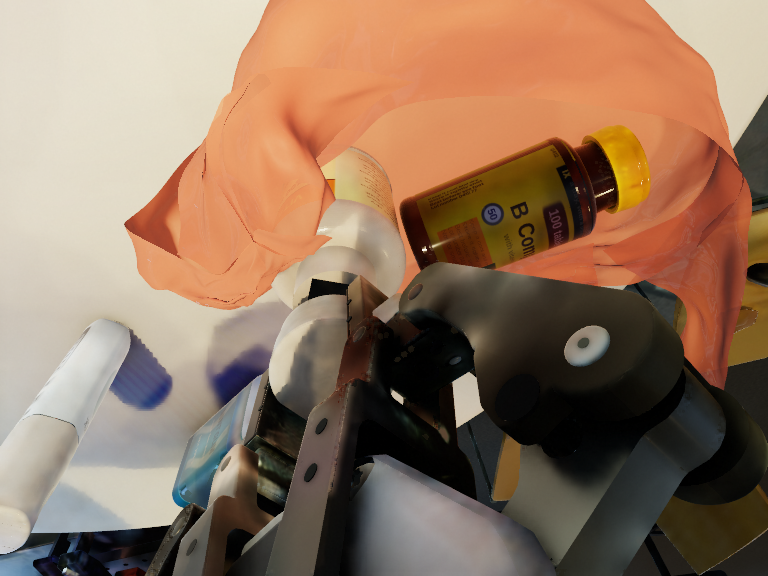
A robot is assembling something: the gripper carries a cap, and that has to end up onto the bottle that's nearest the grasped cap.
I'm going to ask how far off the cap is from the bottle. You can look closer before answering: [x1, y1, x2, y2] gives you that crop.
[230, 230, 430, 430]
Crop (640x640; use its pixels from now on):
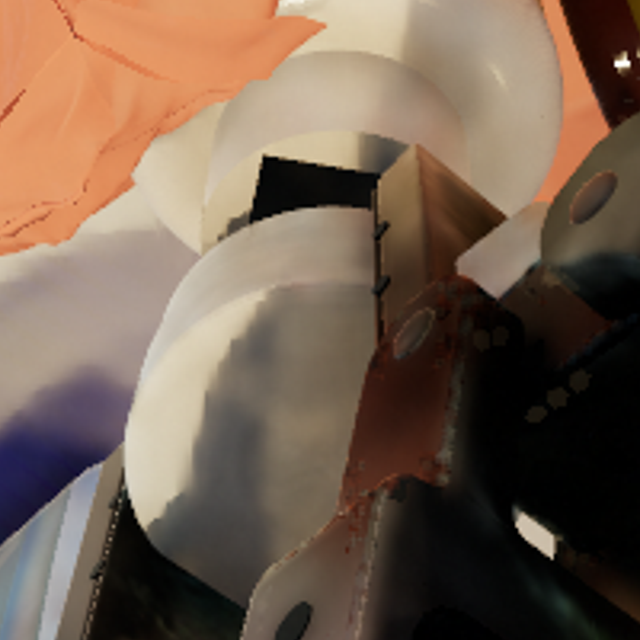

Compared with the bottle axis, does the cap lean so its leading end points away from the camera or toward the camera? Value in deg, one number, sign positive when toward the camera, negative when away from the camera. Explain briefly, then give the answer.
If it were straight, the cap would be seen about 44° from end-on
It's seen about 29° from end-on
Its tail end leans 44 - 29 = 15° toward the camera, so its leading end points away from the camera
Final answer: -15

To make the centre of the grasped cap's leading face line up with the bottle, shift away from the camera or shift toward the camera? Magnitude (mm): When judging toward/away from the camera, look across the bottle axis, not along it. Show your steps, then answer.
Leading end at [335, 369], bottle at [340, 245]
Gap along the axis ≈ 12.4 mm
Pushed straight on, it lands at [337, 293]
Its miss has a component of 48.5 px away from the camera
Scale that way ≈ 6.74 px/mm
Offset = 48.5 / 6.74 = 7.2 mm
Final answer: toward, 7.2 mm

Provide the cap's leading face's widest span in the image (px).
355 px

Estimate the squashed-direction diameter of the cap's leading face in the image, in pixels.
309 px

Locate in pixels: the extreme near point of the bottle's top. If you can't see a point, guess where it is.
[342, 129]

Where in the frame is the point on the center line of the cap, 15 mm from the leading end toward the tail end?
[332, 444]

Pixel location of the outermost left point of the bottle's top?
[198, 242]

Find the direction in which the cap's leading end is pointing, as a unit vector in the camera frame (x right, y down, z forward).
[-0.09, -0.38, 0.92]

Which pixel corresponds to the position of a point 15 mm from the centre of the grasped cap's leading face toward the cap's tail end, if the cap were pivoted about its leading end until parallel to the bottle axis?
[332, 473]

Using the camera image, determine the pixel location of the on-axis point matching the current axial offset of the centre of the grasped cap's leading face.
[338, 319]

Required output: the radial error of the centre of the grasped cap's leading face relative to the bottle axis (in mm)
7.2 mm
